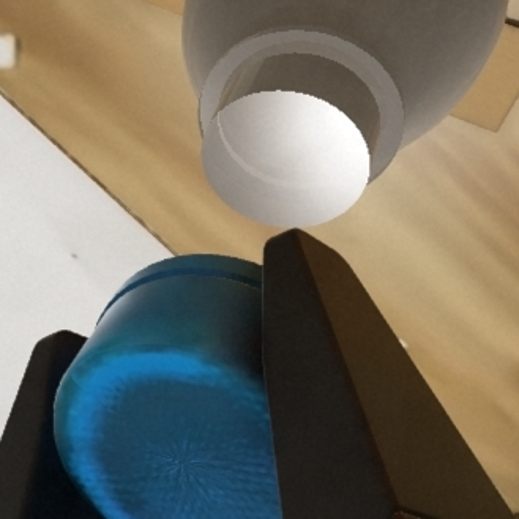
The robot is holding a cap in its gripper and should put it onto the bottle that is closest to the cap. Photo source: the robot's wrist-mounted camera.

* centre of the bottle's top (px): (283, 163)
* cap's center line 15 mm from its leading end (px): (187, 455)
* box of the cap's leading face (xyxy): [100, 253, 363, 475]
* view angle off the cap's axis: 40.7°
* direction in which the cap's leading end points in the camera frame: [0.33, -0.49, 0.81]
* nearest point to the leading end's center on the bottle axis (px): (223, 396)
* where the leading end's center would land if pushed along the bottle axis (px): (287, 139)
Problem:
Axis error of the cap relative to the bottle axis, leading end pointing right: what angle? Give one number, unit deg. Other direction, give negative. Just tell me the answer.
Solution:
6.9
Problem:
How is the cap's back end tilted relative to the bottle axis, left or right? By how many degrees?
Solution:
left, 6.9°
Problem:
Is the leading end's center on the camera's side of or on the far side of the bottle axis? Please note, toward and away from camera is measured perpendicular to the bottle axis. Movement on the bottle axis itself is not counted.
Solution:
camera's side
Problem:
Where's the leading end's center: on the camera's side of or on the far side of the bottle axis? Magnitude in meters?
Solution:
camera's side, 0.005 m
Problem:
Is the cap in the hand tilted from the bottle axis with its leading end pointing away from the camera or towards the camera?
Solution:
away
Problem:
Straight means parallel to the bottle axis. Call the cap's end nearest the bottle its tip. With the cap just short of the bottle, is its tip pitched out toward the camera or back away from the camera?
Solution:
Back away from the camera
